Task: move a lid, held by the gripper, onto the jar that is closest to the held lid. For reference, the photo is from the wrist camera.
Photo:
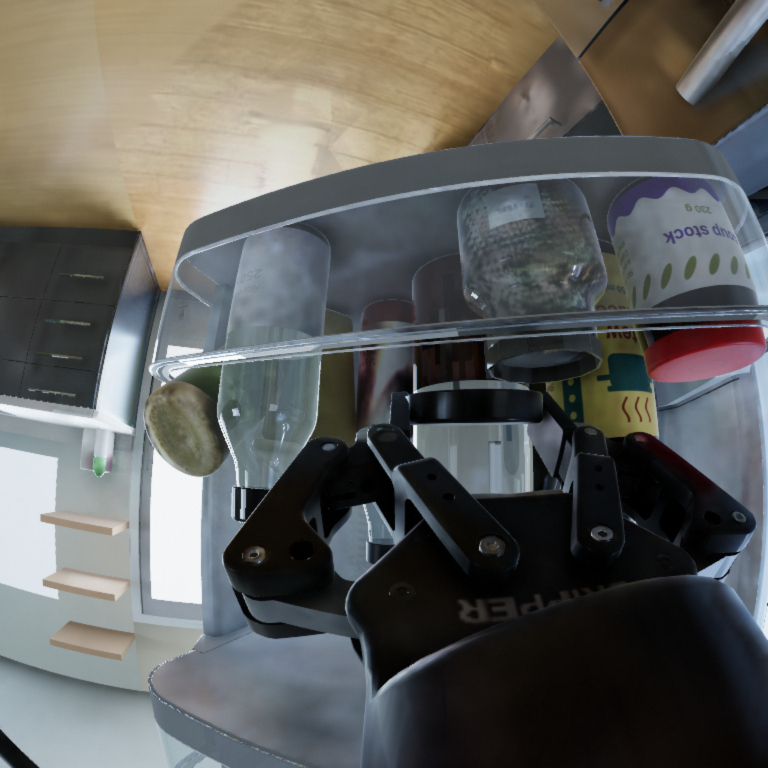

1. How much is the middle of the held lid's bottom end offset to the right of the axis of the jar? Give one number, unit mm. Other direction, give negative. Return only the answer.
-32.0
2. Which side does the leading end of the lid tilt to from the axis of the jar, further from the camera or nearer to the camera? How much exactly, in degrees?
nearer, 7 degrees
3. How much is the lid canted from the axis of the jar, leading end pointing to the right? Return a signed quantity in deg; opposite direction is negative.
1
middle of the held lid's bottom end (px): (473, 396)
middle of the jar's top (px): (545, 369)
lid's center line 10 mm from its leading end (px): (473, 419)
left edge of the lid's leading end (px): (406, 397)
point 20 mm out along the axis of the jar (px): (548, 414)
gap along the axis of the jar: 11.8 mm
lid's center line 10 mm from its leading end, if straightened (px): (473, 419)
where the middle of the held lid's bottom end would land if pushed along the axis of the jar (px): (472, 369)
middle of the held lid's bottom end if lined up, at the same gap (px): (547, 395)
